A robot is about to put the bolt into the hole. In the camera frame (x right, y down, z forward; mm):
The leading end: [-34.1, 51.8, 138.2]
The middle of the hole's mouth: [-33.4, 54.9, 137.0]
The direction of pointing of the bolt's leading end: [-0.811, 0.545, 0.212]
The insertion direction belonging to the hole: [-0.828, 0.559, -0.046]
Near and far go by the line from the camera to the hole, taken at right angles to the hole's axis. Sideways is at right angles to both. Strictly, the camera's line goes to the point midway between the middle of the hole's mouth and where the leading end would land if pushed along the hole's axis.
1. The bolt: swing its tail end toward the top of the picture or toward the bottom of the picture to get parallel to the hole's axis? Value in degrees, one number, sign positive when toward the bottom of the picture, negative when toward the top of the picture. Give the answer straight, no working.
-3
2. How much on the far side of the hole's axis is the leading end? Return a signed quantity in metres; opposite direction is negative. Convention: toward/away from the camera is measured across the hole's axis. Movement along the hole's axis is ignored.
0.0006
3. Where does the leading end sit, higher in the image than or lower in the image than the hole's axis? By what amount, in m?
Higher, 0.0031 m
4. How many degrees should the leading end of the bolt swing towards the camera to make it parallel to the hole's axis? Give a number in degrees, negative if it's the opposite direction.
15
